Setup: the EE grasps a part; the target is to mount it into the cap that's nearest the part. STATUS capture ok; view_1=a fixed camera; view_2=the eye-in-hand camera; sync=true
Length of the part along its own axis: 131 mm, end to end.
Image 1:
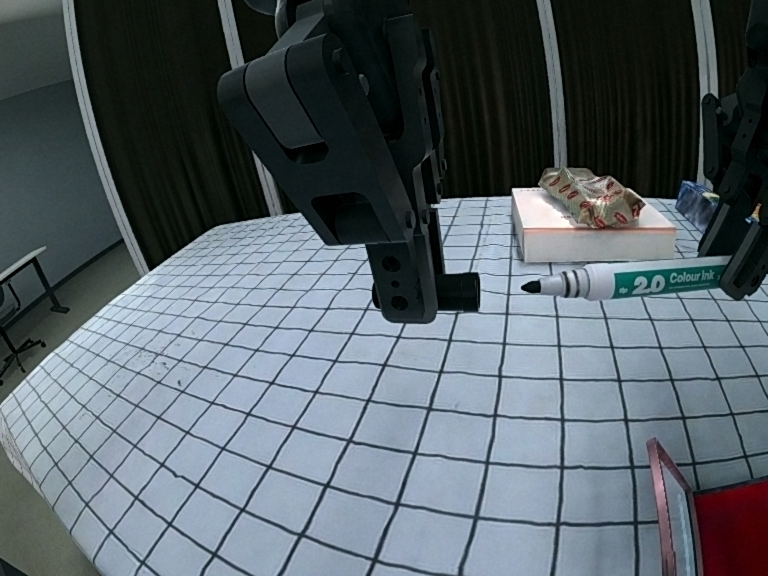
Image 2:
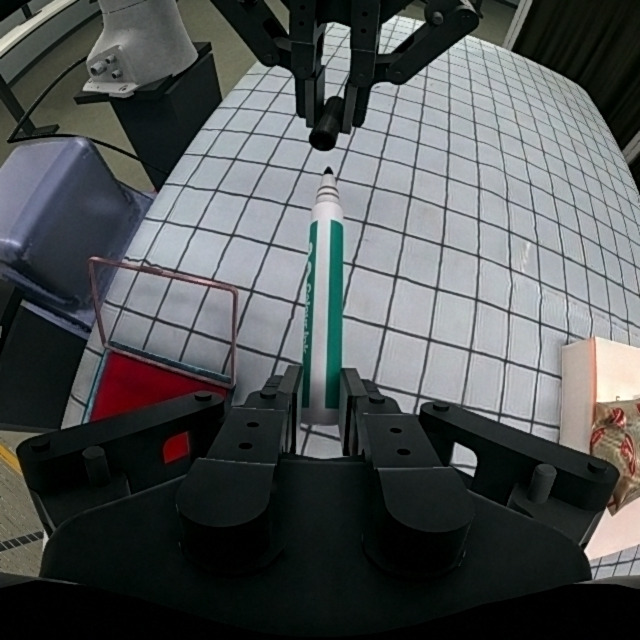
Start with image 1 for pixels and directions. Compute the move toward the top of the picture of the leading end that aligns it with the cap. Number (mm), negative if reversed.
-1

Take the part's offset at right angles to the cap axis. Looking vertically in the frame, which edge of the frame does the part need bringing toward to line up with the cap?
The bottom edge

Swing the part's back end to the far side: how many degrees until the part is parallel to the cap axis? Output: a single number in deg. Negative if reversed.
-11

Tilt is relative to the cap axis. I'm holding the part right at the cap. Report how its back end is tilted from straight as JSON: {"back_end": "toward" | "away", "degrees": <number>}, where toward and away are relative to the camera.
{"back_end": "away", "degrees": 11}

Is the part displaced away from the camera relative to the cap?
Yes
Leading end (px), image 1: (521, 288)
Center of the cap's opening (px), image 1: (479, 292)
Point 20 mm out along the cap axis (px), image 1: (528, 291)
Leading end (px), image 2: (328, 167)
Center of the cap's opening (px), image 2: (321, 141)
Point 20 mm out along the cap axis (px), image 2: (313, 163)
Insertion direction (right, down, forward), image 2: [0.22, -0.92, 0.33]
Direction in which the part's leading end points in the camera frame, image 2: [0.04, -0.96, 0.29]
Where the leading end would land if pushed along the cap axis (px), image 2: (334, 148)
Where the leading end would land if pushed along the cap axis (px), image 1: (480, 288)

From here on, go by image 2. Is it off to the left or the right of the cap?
right

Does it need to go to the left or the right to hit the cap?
left
